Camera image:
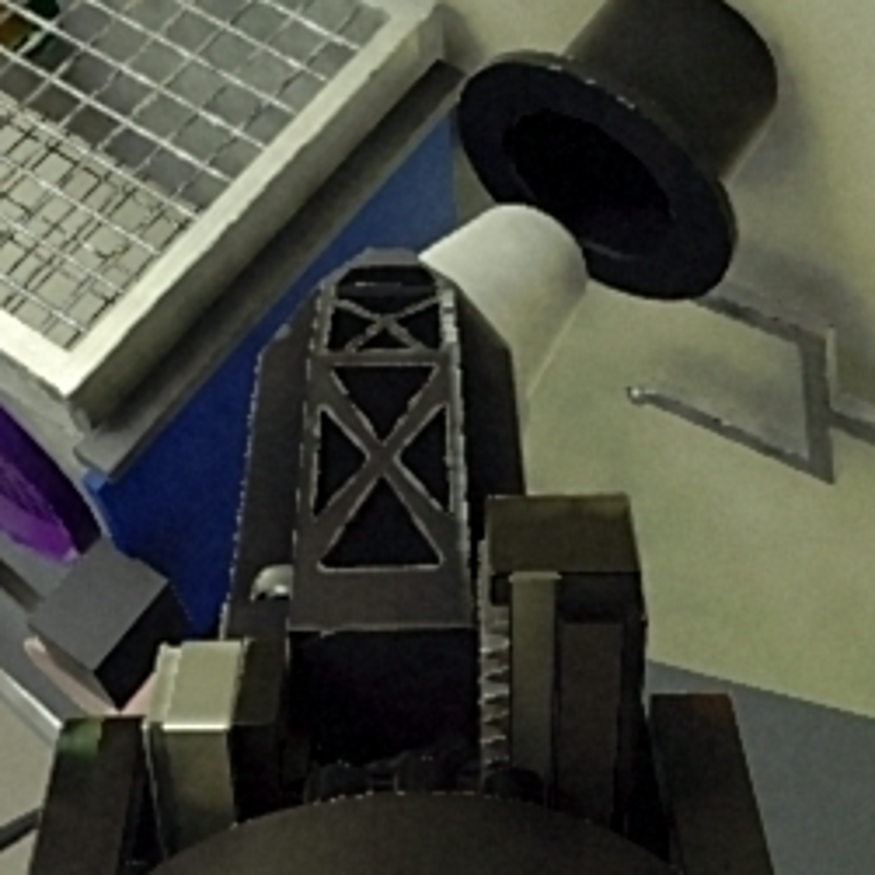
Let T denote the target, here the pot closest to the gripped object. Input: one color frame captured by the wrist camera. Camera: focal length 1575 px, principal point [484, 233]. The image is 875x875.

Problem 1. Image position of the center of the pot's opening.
[587, 188]
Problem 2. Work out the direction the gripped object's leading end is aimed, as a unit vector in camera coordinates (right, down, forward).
[0.47, -0.47, 0.75]
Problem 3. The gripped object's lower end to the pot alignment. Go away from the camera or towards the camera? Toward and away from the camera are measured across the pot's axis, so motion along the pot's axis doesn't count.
towards
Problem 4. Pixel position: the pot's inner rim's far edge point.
[557, 225]
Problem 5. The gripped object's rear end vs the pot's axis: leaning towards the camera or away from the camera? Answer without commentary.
towards
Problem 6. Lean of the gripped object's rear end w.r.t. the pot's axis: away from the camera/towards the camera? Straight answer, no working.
towards
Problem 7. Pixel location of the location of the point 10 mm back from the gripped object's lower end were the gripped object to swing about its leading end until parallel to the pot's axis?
[490, 310]
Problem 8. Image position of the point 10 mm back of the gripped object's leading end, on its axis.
[497, 296]
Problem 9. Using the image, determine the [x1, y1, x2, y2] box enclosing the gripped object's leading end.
[469, 203, 589, 321]
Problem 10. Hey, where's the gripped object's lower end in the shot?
[528, 263]
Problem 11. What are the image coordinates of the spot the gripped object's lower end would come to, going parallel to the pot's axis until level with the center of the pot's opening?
[583, 195]
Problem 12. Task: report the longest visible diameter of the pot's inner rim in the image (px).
196 px
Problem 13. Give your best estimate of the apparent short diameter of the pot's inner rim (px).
101 px
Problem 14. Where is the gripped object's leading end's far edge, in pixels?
[496, 301]
